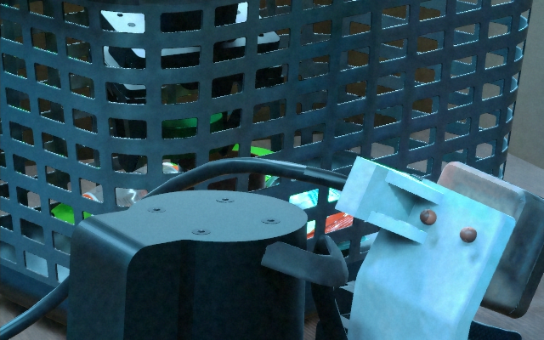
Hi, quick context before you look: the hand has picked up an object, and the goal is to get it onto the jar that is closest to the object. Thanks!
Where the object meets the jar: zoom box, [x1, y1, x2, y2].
[0, 0, 310, 310]
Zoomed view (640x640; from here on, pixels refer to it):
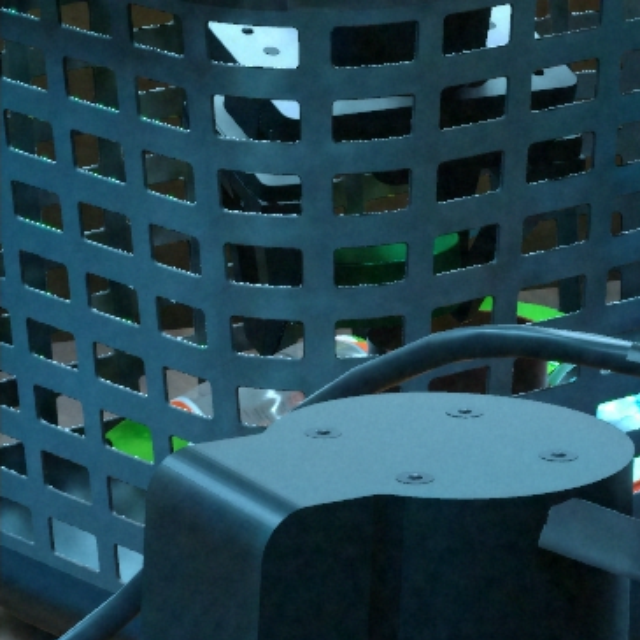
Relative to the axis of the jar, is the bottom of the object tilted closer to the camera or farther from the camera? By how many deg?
closer, 1.3°
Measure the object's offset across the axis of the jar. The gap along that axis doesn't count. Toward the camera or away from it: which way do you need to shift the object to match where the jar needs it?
Away
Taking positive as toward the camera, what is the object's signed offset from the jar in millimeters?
+9.4 mm
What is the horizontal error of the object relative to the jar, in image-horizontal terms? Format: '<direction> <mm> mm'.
left 31.3 mm
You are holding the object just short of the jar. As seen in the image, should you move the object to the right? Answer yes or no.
Yes
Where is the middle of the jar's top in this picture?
(457, 333)
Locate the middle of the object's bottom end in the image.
(360, 302)
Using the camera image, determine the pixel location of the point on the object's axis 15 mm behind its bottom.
(359, 257)
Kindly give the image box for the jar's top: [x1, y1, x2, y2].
[366, 308, 547, 360]
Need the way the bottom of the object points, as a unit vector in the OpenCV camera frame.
[0.02, 0.96, 0.27]
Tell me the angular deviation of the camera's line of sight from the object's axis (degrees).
75.2°
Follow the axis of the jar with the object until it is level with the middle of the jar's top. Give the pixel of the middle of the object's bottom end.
(360, 342)
